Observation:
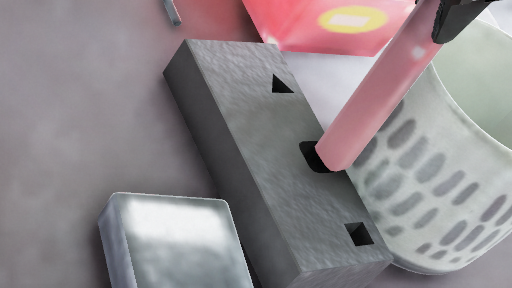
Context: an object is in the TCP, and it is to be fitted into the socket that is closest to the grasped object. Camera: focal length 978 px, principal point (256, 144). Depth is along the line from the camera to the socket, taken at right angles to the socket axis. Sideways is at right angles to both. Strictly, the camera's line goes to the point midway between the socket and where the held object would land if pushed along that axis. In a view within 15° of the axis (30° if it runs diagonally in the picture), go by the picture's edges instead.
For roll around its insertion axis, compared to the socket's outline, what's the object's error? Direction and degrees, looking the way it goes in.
Counterclockwise 6°

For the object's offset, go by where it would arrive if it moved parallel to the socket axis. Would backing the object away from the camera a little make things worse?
Yes

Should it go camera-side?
Yes.

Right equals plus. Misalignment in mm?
5.0 mm

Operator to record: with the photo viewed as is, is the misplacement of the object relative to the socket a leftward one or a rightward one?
Rightward

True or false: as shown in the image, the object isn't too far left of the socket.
True

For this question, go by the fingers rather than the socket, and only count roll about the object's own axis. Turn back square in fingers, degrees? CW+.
+13°

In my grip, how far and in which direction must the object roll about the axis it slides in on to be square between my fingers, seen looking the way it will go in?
13° clockwise

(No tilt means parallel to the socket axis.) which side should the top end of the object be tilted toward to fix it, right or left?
right

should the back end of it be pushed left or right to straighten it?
right

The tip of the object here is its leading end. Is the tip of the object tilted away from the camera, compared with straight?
Yes
